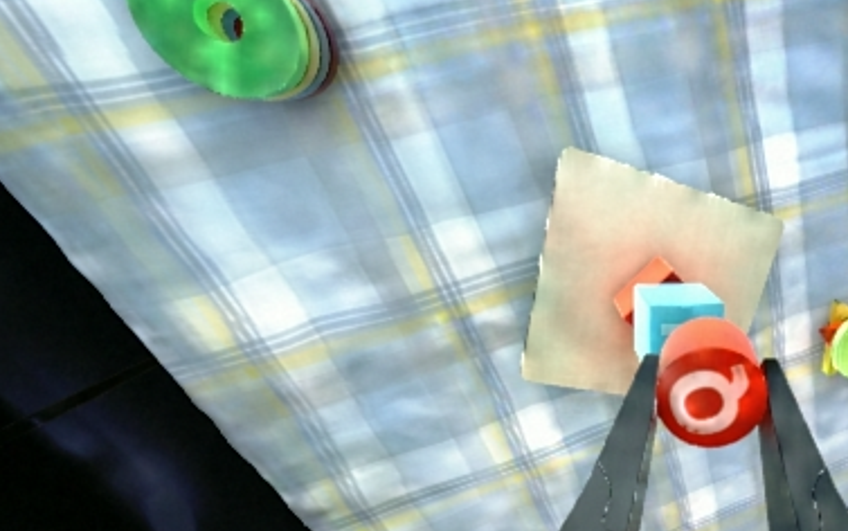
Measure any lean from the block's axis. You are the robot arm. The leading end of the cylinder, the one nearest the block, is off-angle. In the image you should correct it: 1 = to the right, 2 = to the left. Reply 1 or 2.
2
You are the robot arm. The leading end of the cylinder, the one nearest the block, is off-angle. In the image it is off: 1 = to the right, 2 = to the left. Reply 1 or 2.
1
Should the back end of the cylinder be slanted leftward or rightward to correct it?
It should be slanted rightward.
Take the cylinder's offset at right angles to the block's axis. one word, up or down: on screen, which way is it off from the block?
up
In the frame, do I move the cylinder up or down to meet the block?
down
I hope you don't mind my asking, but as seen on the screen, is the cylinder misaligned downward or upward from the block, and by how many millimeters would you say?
Upward, 3.1 mm
